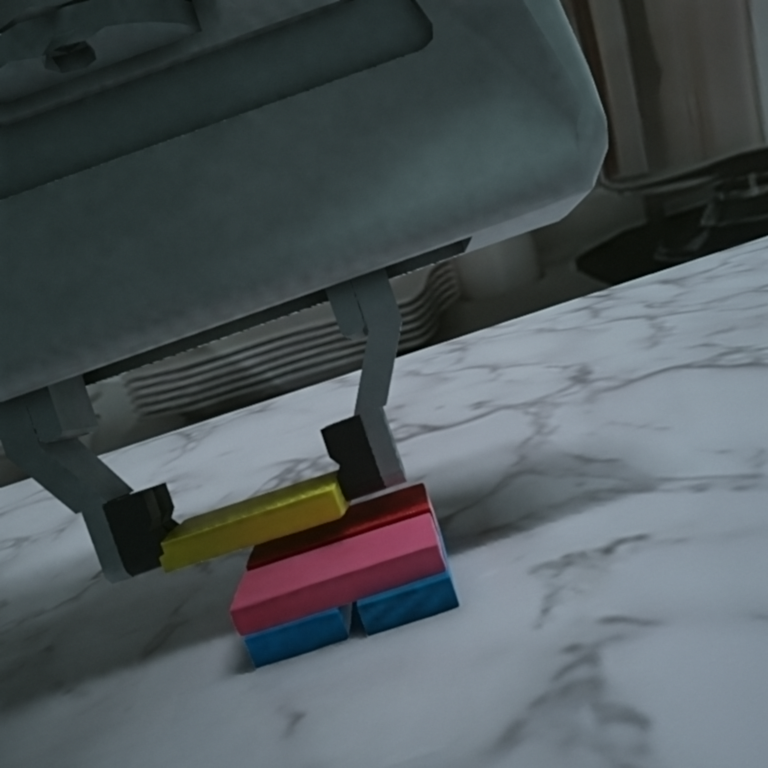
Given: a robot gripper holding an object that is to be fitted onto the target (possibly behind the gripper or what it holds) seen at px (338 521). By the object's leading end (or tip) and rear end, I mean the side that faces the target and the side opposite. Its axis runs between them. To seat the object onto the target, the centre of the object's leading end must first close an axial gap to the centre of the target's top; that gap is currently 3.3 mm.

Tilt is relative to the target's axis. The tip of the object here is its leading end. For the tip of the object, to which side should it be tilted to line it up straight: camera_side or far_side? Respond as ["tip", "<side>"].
["tip", "far_side"]

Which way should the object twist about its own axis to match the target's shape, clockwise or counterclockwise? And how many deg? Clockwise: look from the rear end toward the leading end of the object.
counterclockwise, 6 deg

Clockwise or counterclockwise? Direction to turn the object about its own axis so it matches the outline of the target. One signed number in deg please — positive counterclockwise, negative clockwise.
6

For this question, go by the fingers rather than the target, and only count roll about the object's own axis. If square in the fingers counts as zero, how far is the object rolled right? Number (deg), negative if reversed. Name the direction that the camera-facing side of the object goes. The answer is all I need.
-7

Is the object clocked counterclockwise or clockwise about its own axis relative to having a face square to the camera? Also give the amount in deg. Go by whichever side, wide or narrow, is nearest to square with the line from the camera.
clockwise, 20 deg

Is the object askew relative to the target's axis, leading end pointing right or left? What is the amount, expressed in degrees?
0 deg

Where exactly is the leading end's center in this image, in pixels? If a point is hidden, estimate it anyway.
(263, 532)

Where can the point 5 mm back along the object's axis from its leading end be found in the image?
(256, 512)

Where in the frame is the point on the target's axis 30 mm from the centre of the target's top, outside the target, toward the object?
(295, 400)

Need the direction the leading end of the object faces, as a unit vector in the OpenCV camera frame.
[0.33, 0.94, 0.09]

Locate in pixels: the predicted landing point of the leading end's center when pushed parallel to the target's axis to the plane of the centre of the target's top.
(268, 545)
